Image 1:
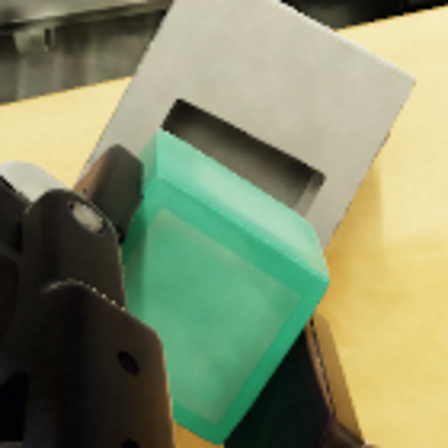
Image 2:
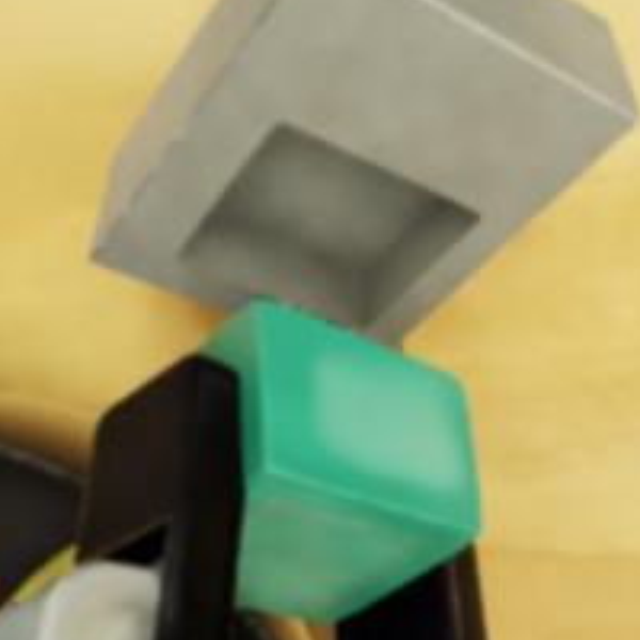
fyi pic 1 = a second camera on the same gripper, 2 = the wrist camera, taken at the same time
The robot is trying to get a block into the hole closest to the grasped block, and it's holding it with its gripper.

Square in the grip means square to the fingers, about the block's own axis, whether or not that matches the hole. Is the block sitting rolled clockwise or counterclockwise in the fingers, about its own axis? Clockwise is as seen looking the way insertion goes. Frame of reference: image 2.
counterclockwise

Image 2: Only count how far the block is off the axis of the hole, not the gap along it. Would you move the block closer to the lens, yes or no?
No

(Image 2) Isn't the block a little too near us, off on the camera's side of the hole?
Yes

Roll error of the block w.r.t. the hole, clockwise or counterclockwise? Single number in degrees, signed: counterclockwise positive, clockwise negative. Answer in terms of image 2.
-6

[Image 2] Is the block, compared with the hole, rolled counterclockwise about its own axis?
no

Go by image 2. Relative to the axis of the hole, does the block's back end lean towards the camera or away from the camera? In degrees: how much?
3° away

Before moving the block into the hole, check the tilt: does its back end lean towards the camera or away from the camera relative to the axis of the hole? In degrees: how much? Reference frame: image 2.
3° away
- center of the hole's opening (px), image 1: (214, 205)
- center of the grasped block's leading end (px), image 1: (187, 247)
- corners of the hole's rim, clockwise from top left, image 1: (178, 94), (327, 175), (251, 316), (100, 236)
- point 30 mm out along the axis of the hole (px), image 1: (210, 252)
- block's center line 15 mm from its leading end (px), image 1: (184, 282)
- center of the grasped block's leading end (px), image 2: (295, 392)
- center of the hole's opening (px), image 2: (325, 237)
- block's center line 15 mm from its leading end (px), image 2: (294, 492)
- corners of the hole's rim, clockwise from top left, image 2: (279, 117), (484, 215), (362, 333), (169, 258)
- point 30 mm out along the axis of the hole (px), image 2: (324, 387)
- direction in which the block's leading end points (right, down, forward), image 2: [-0.07, -0.71, 0.70]
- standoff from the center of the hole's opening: 32 mm
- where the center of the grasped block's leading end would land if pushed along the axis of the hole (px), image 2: (301, 228)
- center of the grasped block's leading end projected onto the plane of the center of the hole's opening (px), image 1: (196, 197)

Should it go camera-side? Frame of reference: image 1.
No.

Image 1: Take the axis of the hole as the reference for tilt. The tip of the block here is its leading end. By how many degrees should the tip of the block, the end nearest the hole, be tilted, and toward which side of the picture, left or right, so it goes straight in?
2° to the right

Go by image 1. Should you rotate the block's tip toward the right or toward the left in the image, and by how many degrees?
Toward the right, 2°

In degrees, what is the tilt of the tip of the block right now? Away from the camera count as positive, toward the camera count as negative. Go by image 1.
-3°

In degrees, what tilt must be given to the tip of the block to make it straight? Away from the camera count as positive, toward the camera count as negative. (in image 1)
+3°
